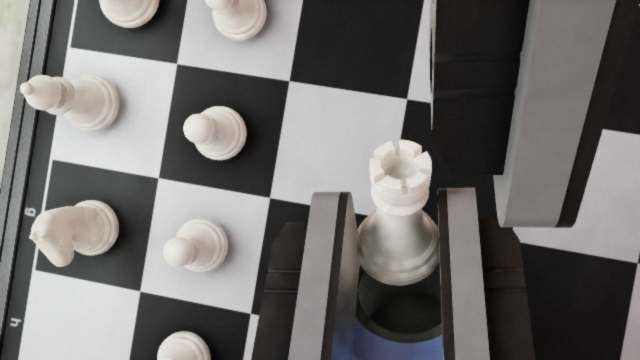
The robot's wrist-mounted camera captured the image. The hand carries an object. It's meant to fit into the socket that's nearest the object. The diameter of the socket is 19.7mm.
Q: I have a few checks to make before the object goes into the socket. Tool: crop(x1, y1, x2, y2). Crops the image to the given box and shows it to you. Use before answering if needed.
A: crop(220, 60, 520, 360)
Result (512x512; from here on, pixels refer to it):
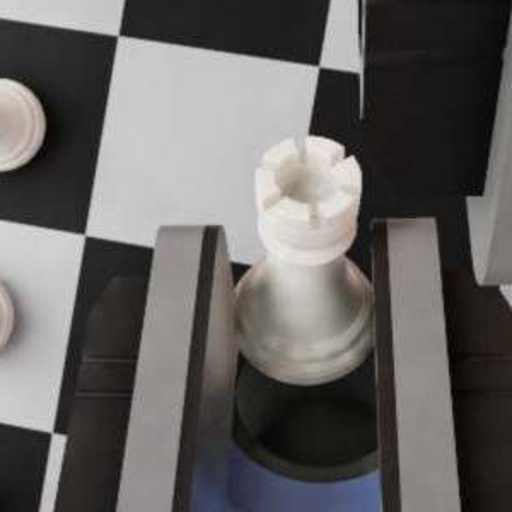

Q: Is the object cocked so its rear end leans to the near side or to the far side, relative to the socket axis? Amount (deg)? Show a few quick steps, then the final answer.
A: If it were straight, the object would be seen about 37° from end-on
It's seen about 30° from end-on
Its rear end leans 37 - 30 = 7° to the near side, so its leading end points to the far side
Answer: near side, 7°

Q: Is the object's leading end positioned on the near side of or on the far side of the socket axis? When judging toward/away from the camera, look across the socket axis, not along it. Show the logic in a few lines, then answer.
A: Leading end at (304, 321), socket at (320, 392)
Gap along the axis ≈ 4.4 mm
Pushed straight in, it lands at (305, 343)
Its miss has a component of 49.5 px to the far side
Scale that way ≈ 7.0 px/mm
Offset = 49.5 / 7.0 = 7.1 mm
Answer: far side

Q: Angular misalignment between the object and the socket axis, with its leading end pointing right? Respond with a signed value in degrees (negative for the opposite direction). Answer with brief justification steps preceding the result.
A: Leading end at (304, 321)
20 mm back along its center line: (307, 226)
If it were straight, that would be at (295, 208)
The difference has a component of 10.1 px right
At about 9.54 px/mm, that's 10.1 / 9.54 = 1.1 mm
Its rear end leans asin(1.1 / 20) = 3° that way, so its leading end points left
Answer: -3

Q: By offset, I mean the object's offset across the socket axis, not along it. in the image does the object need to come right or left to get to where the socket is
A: right

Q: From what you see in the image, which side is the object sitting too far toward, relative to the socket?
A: The left

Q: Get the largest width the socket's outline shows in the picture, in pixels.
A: 170 px

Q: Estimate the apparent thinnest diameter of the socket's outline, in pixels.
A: 142 px

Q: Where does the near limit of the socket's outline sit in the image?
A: (325, 467)

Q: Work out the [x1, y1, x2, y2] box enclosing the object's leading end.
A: [231, 260, 377, 387]

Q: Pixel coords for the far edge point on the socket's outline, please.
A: (315, 324)

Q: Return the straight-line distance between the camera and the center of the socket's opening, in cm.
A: 14.5 cm

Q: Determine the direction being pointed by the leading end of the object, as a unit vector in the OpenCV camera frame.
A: [0.07, 0.58, 0.81]

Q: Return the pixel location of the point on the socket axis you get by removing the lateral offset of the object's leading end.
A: (319, 371)
